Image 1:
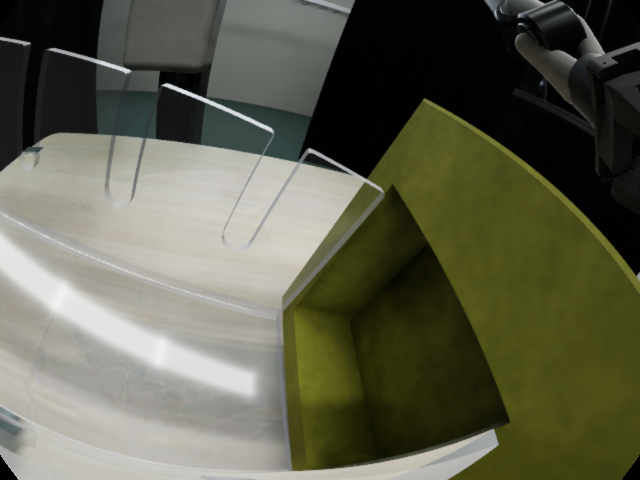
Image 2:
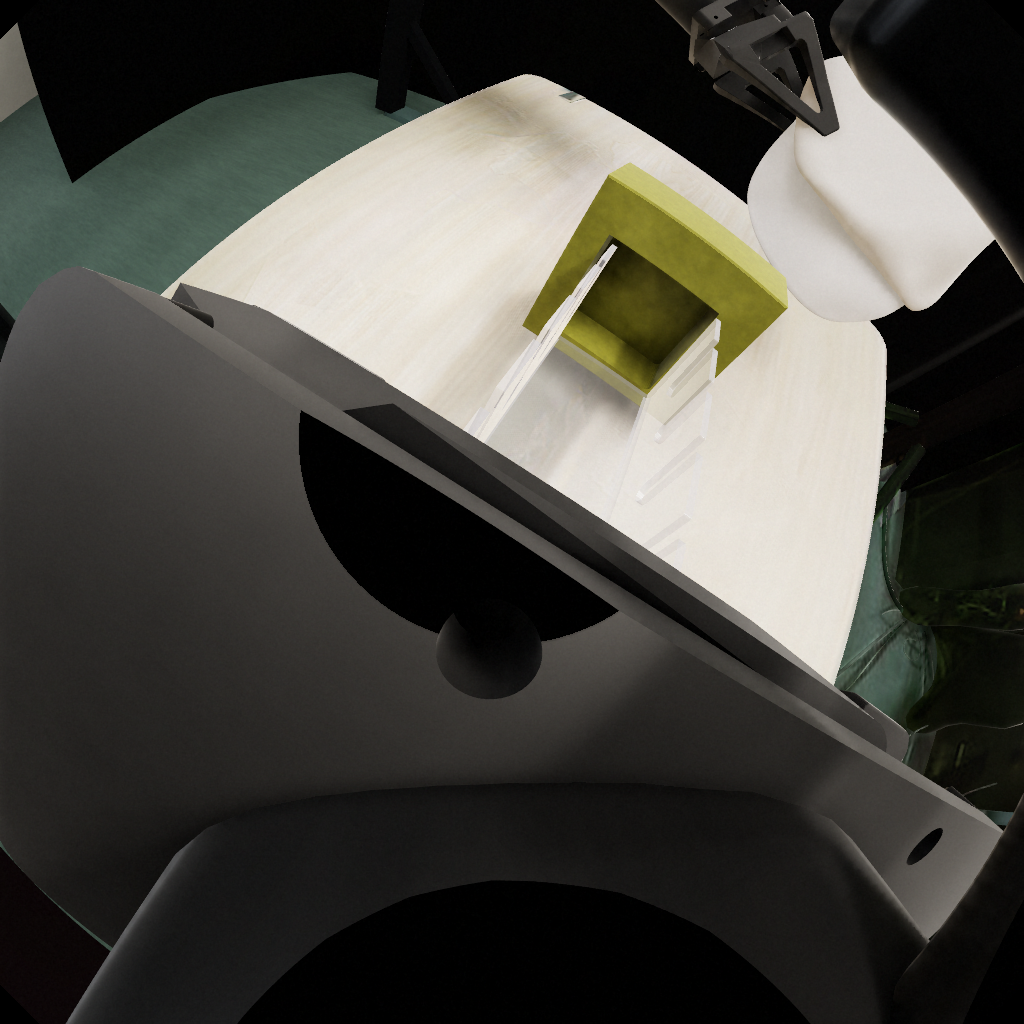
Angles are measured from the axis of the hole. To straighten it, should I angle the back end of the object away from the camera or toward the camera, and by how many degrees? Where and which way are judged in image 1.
Away from the camera, 3.9 degrees
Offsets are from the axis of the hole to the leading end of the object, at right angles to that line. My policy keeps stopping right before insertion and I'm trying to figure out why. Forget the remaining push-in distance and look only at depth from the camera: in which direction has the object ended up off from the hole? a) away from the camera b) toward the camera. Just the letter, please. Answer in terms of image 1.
b
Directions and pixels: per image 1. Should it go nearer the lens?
No
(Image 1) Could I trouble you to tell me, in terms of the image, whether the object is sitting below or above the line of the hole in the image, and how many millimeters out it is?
Below, 3 mm
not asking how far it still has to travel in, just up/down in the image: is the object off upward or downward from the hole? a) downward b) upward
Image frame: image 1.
a
